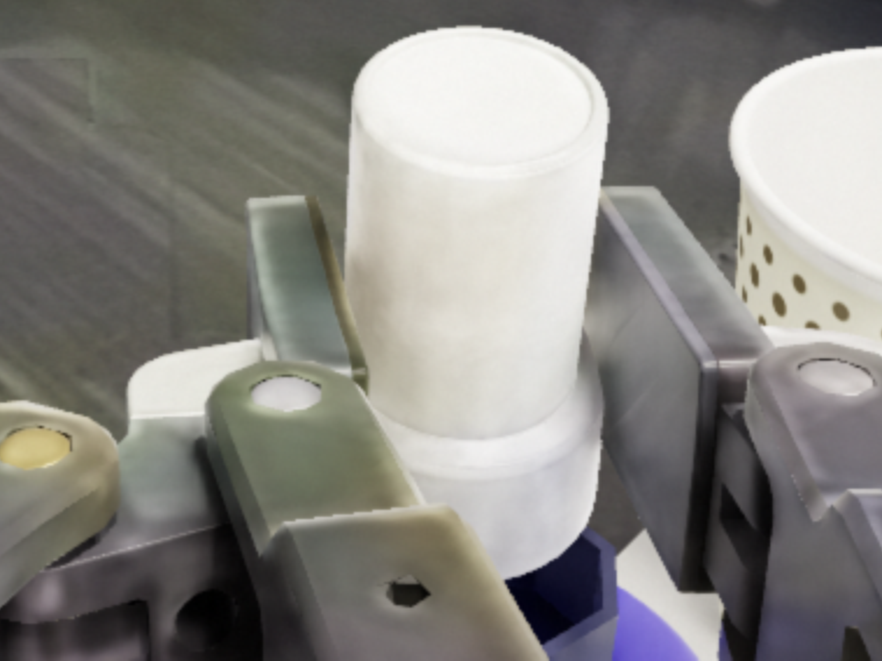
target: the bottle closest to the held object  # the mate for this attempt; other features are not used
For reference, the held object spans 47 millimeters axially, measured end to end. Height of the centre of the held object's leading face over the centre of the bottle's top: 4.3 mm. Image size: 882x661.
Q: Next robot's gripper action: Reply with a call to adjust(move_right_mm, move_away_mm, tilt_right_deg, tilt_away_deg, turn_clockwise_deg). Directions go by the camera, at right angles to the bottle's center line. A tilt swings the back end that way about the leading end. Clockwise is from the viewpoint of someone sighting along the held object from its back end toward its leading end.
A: adjust(6.0, -8.0, -1, 7, 0)
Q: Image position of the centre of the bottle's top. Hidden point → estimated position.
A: (501, 566)
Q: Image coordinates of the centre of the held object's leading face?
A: (447, 470)
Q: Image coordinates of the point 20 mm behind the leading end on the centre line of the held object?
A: (460, 325)
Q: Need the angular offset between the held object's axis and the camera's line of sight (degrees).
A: 42
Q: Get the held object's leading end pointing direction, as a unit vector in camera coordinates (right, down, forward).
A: [0.04, 0.80, 0.59]
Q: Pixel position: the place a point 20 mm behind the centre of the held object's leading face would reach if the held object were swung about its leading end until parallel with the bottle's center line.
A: (460, 309)
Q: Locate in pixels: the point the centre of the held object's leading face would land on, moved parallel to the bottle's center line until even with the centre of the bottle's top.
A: (445, 502)
